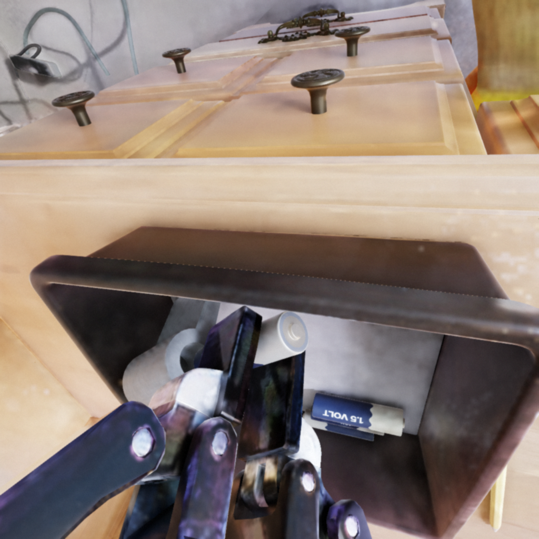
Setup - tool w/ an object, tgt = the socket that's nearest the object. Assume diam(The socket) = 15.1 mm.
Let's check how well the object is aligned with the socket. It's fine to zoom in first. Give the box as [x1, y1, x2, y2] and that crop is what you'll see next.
[150, 270, 310, 430]
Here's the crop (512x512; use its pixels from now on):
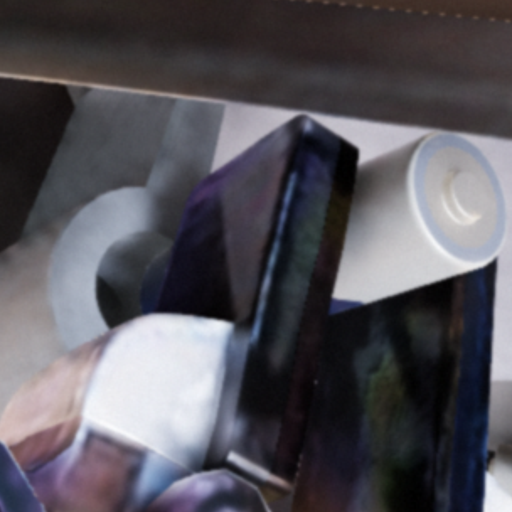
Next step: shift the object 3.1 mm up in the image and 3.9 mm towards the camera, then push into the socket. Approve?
Yes. It's already straight, so go ahead.
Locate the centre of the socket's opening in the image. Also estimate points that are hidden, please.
(149, 290)
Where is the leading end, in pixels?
(186, 301)
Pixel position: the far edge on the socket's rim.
(195, 270)
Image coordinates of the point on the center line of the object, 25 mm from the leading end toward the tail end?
(309, 254)
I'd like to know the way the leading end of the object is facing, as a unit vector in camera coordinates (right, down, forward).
[-0.67, 0.38, 0.64]
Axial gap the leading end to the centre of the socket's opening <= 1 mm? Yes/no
Yes
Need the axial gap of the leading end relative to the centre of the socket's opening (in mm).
0.9
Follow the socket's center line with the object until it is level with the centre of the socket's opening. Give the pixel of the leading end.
(182, 302)
